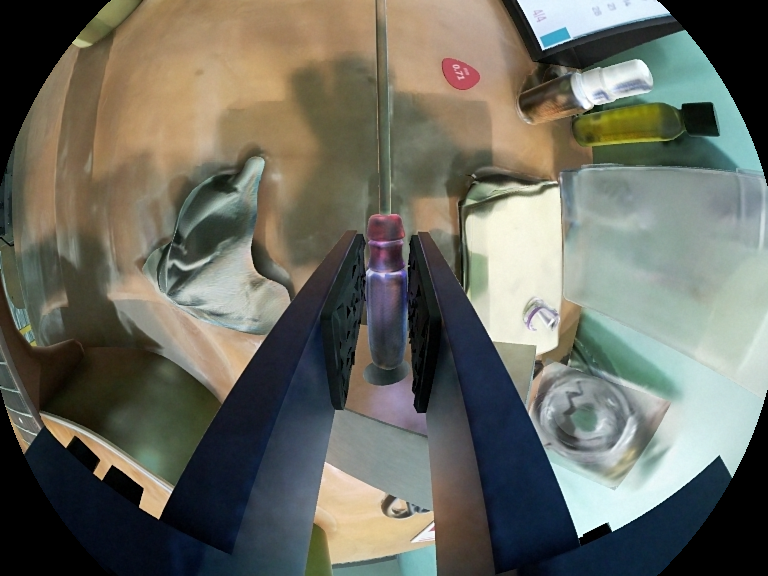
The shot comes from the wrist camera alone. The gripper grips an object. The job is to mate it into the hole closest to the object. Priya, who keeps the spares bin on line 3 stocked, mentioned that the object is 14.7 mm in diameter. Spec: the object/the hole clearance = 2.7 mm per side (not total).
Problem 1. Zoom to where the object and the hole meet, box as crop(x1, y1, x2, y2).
crop(290, 210, 530, 450)
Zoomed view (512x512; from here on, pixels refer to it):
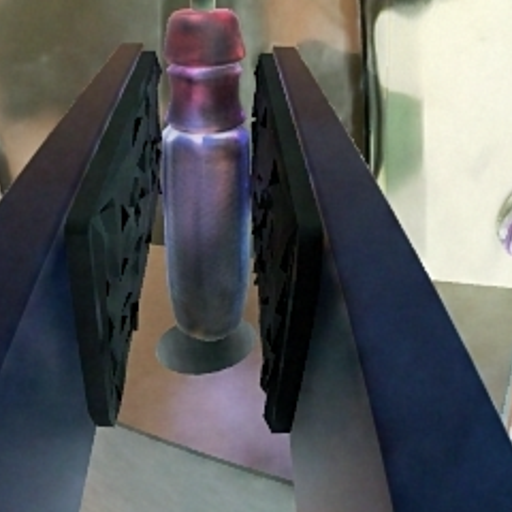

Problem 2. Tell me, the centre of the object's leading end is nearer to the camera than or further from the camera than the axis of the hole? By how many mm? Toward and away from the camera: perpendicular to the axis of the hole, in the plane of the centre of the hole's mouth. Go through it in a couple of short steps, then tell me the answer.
Leading end at (208,324), hole at (205,342)
Gap along the axis ≈ 5.9 mm
Pushed straight in, it lands at (213,349)
Its miss has a component of 7.9 px nearer to the camera
Scale that way ≈ 2.93 px/mm
Offset = 7.9 / 2.93 = 2.7 mm
Answer: nearer, 2.7 mm

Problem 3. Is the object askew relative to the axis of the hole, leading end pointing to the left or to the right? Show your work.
Leading end at (208,324)
50 mm back along its center line: (204,54)
If it were straight, that would be at (157,57)
The difference has a component of 45.7 px to the right
At about 6.39 px/mm, that's 45.7 / 6.39 = 7.2 mm
Its back end leans asin(7.2 / 50) = 8° that way, so its leading end points to the left
Answer: left

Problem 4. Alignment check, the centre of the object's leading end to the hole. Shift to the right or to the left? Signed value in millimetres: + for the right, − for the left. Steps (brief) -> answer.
Leading end at (208,324), hole at (205,342)
Gap along the axis ≈ 5.9 mm
Pushed straight in, it lands at (213,349)
Its miss has a component of 6.6 px to the right
Scale that way ≈ 5.15 px/mm
Offset = 6.6 / 5.15 = 1.3 mm
Answer: -1.3

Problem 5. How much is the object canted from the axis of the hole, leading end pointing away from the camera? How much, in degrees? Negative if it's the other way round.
3

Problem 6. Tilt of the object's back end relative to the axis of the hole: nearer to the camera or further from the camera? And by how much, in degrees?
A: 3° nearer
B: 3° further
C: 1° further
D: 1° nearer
A
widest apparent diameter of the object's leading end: 66 px
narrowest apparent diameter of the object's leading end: 38 px
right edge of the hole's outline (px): (256,332)
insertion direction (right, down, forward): [0.17, 0.94, 0.31]
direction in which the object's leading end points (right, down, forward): [0.02, 0.94, 0.35]
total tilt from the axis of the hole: 9°
